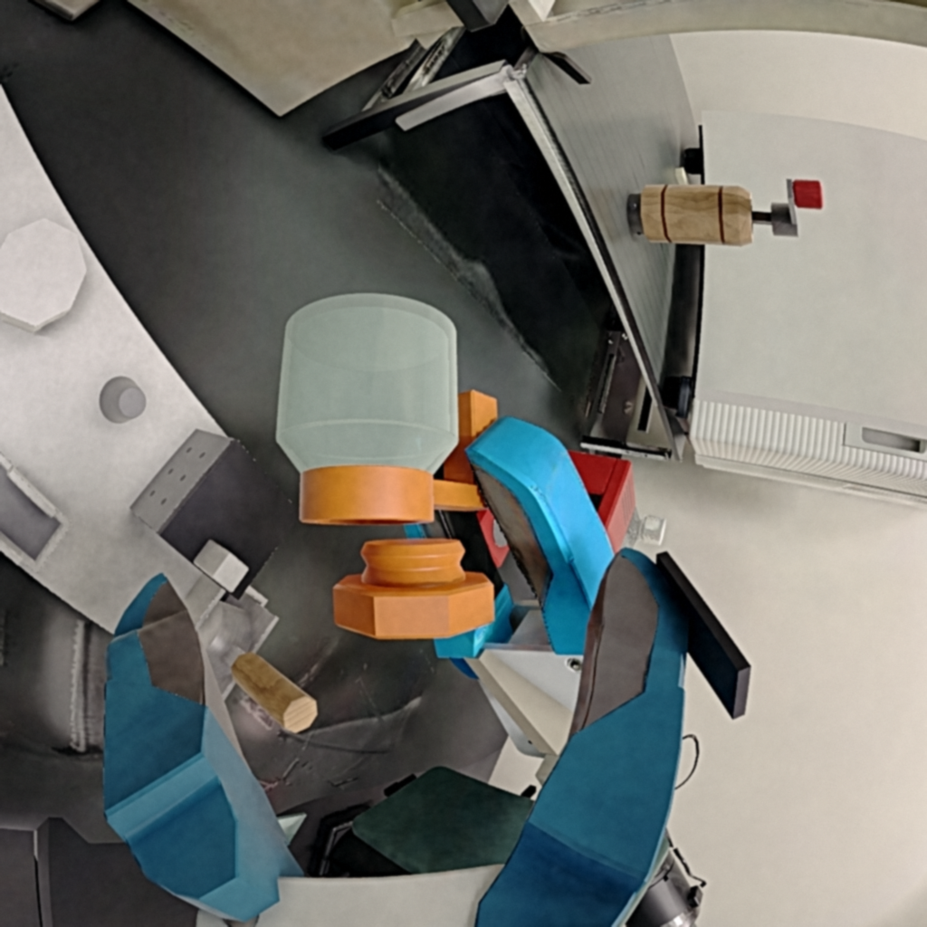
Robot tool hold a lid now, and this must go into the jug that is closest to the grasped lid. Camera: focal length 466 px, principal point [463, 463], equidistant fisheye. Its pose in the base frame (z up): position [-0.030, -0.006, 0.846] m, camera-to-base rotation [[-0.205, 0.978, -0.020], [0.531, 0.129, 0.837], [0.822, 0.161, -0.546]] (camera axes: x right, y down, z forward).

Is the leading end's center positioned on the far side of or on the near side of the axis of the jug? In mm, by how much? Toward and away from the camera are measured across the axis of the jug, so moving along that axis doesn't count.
Can't tell exactly from this view: probably between 19 mm to the near side and 0 mm. I'd look again from closer, or from another side.
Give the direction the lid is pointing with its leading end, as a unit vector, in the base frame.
[-0.97, -0.06, -0.23]
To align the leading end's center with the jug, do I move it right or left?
Left
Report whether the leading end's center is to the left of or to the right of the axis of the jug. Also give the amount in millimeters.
13 mm right
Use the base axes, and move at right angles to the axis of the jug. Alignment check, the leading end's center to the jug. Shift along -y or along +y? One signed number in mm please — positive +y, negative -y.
-5
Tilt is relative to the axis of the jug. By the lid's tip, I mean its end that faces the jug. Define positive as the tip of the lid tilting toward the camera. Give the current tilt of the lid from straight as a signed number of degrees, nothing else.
4
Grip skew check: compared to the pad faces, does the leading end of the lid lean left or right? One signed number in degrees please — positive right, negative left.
2
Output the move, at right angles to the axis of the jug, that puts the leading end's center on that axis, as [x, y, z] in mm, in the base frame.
[3.5, -5.4, -12.6]
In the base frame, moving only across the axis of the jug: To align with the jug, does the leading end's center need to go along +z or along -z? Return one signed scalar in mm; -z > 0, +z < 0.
13
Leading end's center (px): [412, 541]
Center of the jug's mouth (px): [366, 522]
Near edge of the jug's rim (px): [363, 519]
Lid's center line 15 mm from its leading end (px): [414, 592]
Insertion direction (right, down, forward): [-0.02, -0.99, 0.17]
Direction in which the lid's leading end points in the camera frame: [-0.03, -0.99, 0.10]
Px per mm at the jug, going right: 3.3
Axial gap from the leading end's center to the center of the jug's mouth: 6 mm
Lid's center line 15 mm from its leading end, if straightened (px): [413, 593]
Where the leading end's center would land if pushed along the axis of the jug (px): [412, 521]
